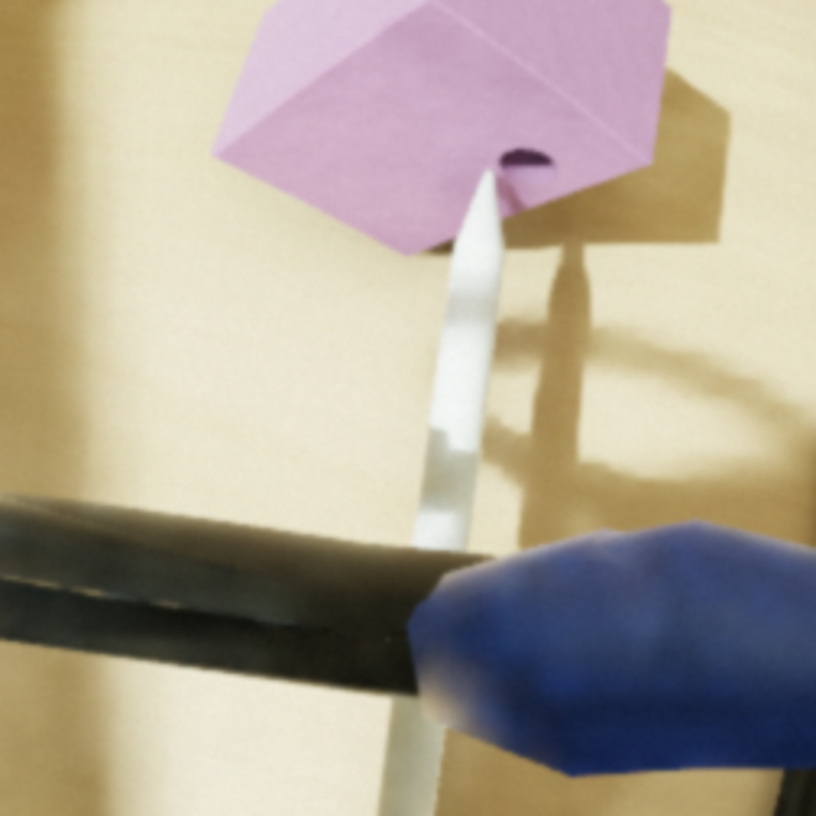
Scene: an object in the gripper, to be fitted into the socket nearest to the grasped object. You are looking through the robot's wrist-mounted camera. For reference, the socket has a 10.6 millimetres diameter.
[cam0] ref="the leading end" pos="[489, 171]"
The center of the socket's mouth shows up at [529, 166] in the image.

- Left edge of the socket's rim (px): [499, 160]
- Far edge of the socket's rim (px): [525, 182]
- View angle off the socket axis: 55°
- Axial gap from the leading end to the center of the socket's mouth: 1.6 mm
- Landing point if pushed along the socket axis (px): [491, 164]
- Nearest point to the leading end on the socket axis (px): [527, 173]
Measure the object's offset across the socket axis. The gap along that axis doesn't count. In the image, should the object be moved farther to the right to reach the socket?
Yes
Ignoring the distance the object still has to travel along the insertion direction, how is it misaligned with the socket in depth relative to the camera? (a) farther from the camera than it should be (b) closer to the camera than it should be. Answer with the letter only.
a
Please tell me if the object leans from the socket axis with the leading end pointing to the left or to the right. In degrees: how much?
Left, 4°
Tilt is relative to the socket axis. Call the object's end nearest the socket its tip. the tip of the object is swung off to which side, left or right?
left
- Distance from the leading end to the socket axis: 6.9 mm
